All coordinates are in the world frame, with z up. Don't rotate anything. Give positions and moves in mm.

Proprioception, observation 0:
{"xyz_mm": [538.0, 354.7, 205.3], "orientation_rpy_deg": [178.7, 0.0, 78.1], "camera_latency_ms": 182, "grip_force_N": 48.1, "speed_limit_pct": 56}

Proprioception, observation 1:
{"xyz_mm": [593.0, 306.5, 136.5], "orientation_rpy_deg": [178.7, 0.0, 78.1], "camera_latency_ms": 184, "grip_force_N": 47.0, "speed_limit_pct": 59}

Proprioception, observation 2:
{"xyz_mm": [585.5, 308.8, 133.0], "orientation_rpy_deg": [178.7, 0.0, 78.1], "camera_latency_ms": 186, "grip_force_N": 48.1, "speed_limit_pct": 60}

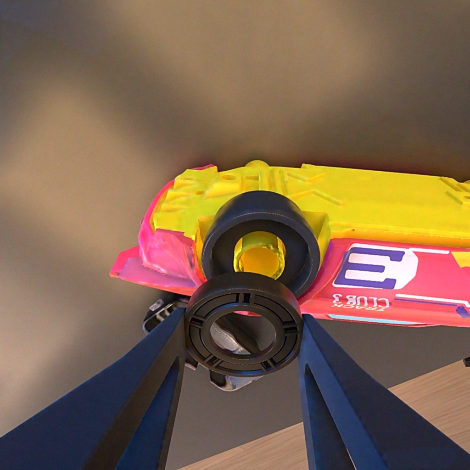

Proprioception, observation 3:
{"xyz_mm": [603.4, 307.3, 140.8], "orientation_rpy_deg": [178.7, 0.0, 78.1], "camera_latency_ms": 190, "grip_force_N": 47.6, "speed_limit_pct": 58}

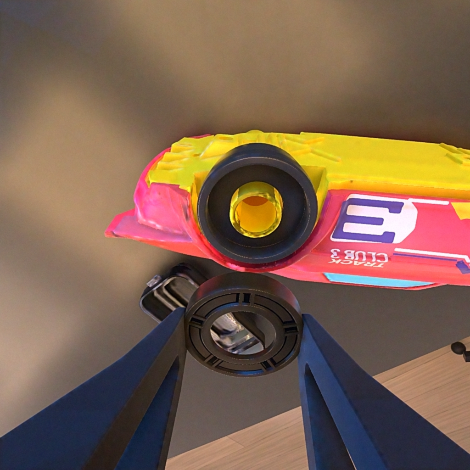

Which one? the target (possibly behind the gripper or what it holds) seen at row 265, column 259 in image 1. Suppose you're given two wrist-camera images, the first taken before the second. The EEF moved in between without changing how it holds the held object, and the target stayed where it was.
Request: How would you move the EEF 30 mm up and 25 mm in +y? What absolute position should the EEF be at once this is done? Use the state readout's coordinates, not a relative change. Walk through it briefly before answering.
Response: Now at [603.4, 307.3, 140.8]
Move by [0.0, 25.0, 30.0]
x: 603.4 + 0.0 = 603.4
y: 307.3 + 25.0 = 332.3
z: 140.8 + 30.0 = 170.8
=> [603.4, 332.3, 170.8]
